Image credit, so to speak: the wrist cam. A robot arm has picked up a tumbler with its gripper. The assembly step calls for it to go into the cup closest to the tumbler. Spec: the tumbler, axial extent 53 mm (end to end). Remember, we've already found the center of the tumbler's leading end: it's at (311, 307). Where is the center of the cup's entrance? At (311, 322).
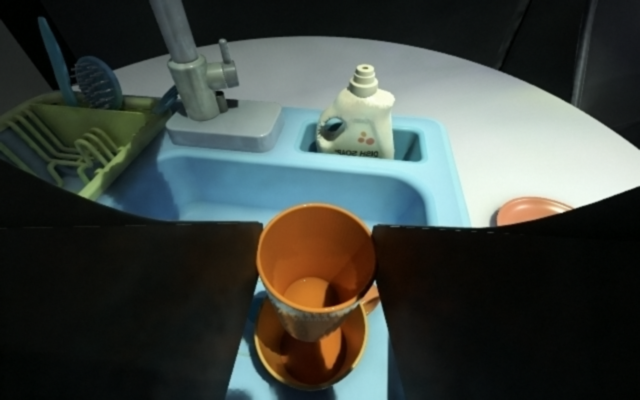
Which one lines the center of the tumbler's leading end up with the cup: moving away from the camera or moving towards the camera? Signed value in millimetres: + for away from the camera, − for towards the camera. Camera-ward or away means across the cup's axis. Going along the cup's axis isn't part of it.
0
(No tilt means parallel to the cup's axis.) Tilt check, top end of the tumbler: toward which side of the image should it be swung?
Left
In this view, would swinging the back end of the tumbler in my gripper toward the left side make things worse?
No
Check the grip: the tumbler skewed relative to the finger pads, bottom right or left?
Left
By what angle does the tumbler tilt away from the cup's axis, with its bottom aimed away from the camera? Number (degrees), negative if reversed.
2
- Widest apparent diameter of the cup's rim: 112 px
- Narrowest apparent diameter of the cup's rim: 106 px
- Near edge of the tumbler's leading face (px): (314, 342)
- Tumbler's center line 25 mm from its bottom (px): (313, 285)
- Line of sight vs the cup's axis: 19°
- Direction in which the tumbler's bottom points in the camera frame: [-0.07, 0.65, 0.76]
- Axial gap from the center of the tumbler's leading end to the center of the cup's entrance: 18 mm
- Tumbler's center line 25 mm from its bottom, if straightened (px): (308, 283)
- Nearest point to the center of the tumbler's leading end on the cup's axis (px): (309, 308)
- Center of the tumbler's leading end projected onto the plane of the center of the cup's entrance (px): (312, 321)
